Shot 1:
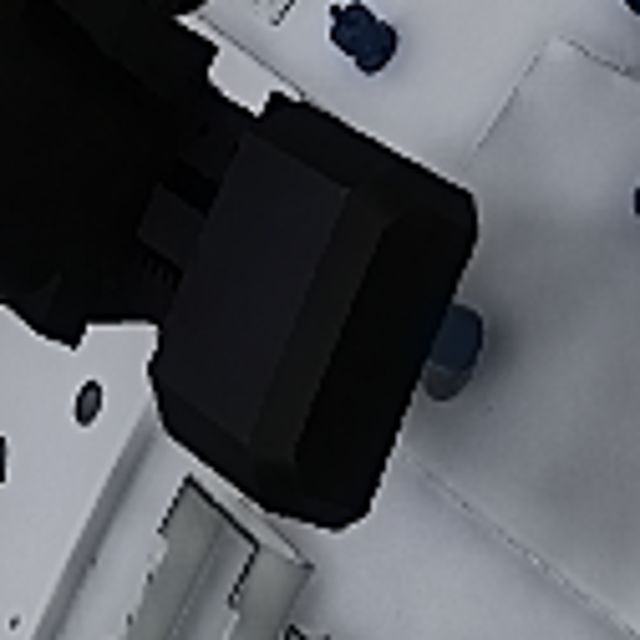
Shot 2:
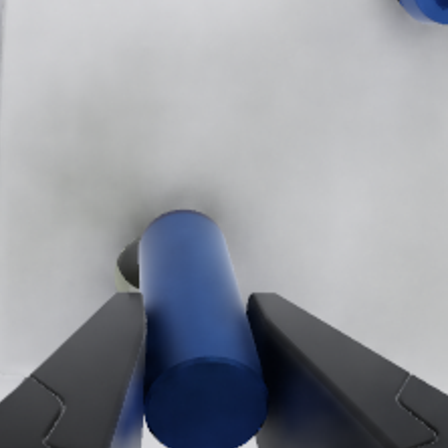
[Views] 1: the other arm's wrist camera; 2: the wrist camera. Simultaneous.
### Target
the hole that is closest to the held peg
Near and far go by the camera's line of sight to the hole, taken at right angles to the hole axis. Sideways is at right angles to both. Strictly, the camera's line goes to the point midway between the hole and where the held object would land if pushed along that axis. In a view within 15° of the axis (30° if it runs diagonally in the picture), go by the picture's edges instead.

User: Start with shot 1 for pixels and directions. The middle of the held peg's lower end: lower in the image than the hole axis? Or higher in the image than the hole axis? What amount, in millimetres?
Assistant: higher, 6.7 mm

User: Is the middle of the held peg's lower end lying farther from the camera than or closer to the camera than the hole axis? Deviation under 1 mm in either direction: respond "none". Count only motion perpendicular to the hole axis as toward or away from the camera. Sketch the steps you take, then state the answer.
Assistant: Shot 1: leading end at [460, 340], hole at [448, 366]
Shot 2: leading end at [182, 249], hole at [158, 275]
Let g be the gap along the axis, d the offset away from shot 1's camera, and s the offset downward in shot 1
s ≈ -6.7 mm
In shot 1 it looks 0.3 mm out along the axis: 0.71 g + 0.71 d + 0.01 s = 0.3
In shot 2 it looks 4.8 mm across the axis (right is positive): -0.99 d - 0.17 s = 4.8
Solving: g = 4.2 mm, d = -3.7 mm
Answer: closer
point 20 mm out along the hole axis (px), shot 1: [398, 333]
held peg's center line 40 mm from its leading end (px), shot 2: [201, 372]
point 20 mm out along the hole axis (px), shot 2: [163, 313]
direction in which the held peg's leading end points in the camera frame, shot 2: [0.02, -0.41, 0.91]
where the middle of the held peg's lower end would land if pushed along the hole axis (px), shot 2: [180, 242]
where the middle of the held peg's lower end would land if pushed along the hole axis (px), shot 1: [470, 347]

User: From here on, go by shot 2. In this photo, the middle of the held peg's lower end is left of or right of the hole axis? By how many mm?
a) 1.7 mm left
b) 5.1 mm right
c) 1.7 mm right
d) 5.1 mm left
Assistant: b

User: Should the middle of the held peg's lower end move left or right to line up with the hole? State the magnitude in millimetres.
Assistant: left, 5.1 mm

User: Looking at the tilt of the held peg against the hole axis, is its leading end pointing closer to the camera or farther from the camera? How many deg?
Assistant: closer, 8 deg

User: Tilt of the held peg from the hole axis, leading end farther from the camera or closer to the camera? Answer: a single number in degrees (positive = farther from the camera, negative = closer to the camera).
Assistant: -8
